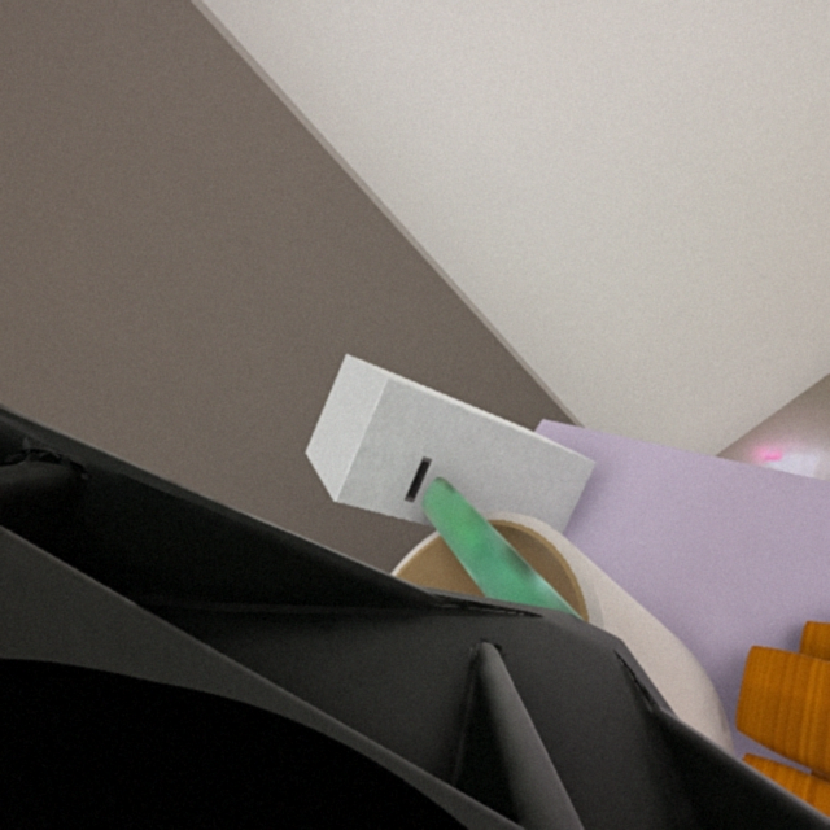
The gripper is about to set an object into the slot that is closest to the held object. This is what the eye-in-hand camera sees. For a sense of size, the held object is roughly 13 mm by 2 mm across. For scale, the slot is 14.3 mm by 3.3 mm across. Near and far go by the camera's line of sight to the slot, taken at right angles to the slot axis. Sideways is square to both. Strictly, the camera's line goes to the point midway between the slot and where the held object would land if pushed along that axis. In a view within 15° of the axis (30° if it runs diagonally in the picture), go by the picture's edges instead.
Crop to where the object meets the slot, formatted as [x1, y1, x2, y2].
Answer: [360, 410, 510, 560]
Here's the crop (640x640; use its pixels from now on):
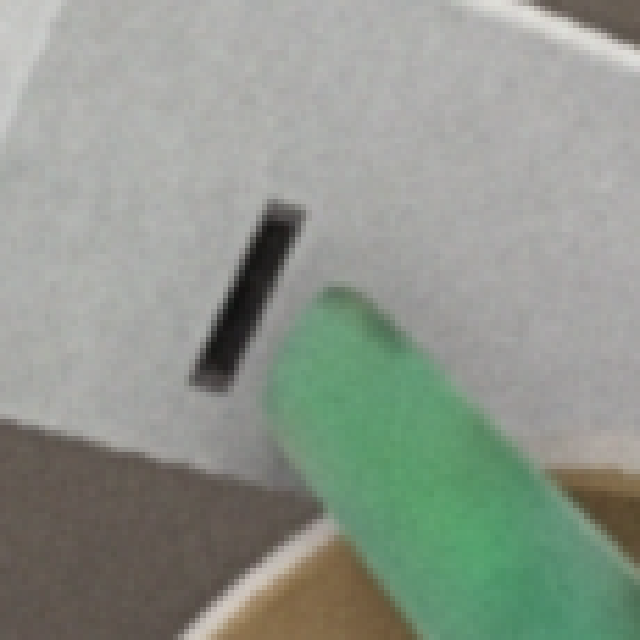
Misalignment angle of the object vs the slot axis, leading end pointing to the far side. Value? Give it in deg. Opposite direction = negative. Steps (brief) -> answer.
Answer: Leading end at (298, 339)
30 mm back along its center line: (442, 508)
If it were straight, that would be at (483, 511)
The difference has a component of 31.1 px to the near side
At about 11.56 px/mm, that's 31.1 / 11.56 = 2.7 mm
Its back end leans asin(2.7 / 30) = 5° that way, so its leading end points to the far side
=> +5
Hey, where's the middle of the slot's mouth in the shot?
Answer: (247, 297)
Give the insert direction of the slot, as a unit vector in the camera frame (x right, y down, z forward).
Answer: [-0.39, -0.26, 0.88]
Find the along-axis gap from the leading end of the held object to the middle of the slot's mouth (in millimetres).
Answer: 9.2 mm
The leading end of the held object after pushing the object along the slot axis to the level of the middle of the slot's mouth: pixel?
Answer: (253, 296)
